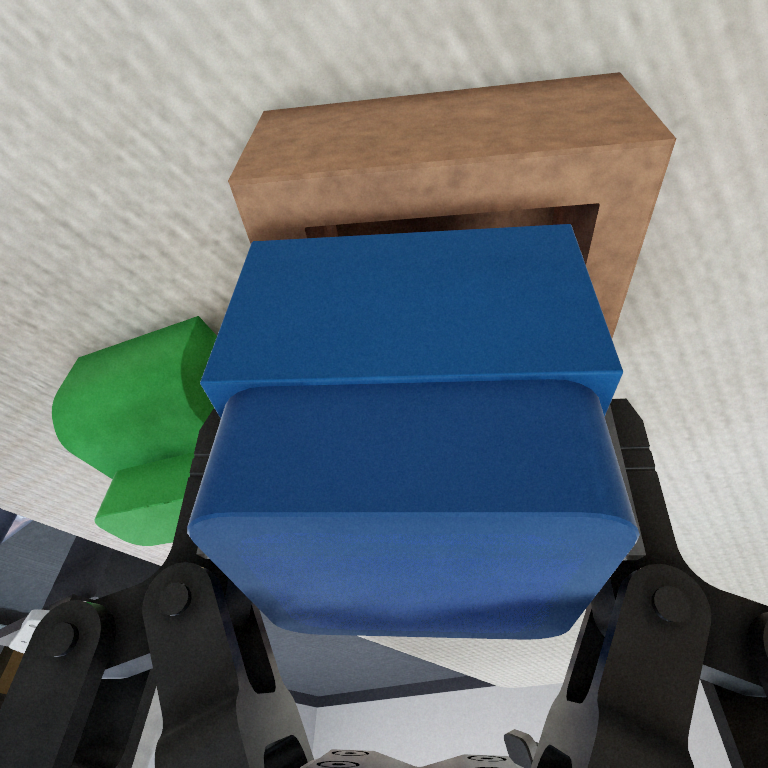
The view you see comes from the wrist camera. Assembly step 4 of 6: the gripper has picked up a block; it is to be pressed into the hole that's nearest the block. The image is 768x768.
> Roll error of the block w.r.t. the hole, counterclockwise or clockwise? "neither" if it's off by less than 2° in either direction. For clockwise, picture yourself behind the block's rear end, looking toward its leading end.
neither

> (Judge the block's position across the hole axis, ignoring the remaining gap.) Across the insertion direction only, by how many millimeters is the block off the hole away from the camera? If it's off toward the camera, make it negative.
-5.9 mm

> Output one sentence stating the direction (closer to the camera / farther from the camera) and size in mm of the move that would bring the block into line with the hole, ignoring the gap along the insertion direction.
Move it 5.9 mm farther from the camera.

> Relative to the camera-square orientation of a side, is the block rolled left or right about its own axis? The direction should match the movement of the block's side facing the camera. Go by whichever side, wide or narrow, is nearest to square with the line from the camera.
Left

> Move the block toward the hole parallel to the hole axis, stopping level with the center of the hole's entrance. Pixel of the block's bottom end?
[413, 310]

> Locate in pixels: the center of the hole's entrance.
[449, 325]

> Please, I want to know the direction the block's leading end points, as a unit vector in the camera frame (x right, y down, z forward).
[0.04, -0.77, 0.64]

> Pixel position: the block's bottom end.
[413, 345]

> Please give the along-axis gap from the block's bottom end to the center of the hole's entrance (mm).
12.9 mm

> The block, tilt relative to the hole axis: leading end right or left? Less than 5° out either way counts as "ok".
ok

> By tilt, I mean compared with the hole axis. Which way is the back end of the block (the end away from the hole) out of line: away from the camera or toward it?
Away from the camera

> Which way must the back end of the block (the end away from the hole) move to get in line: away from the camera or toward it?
Toward it
